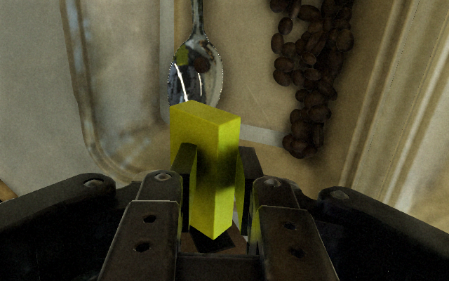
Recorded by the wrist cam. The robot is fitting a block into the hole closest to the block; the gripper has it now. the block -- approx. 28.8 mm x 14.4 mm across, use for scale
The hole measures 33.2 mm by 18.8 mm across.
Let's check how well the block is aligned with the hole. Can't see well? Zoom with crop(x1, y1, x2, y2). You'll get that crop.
crop(60, 11, 330, 281)
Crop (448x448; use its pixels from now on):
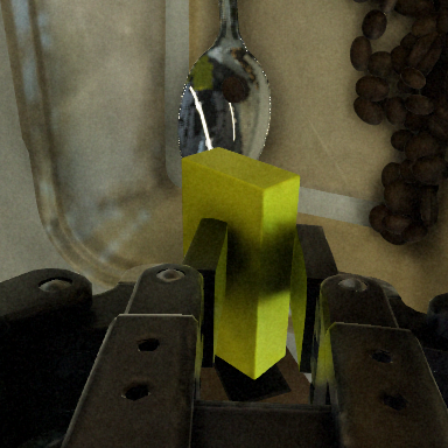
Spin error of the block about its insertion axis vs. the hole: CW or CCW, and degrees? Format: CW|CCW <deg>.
CCW 27.8
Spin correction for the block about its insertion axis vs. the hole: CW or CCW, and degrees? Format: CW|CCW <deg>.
CW 27.8
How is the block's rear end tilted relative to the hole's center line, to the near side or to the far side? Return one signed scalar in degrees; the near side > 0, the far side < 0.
-1.1
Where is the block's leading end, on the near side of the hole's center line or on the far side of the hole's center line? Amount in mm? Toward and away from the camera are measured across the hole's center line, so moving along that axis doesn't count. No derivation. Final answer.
near side, 14 mm
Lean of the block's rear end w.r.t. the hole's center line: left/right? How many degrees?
right, 0.3 deg
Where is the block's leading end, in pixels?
(234, 345)
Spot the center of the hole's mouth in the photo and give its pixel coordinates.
(243, 361)
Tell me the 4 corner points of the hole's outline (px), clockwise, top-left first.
(203, 337), (251, 326), (287, 388), (233, 404)
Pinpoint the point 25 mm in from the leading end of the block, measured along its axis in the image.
(236, 276)
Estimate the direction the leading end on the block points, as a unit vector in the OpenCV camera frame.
[-0.06, 0.90, 0.44]
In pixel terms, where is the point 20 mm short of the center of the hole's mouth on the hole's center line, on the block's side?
(245, 315)
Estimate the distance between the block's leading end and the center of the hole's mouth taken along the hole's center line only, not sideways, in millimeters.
20 mm
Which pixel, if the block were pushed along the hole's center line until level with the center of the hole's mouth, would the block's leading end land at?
(233, 393)
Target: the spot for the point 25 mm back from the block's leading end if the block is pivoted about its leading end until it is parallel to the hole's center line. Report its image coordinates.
(235, 277)
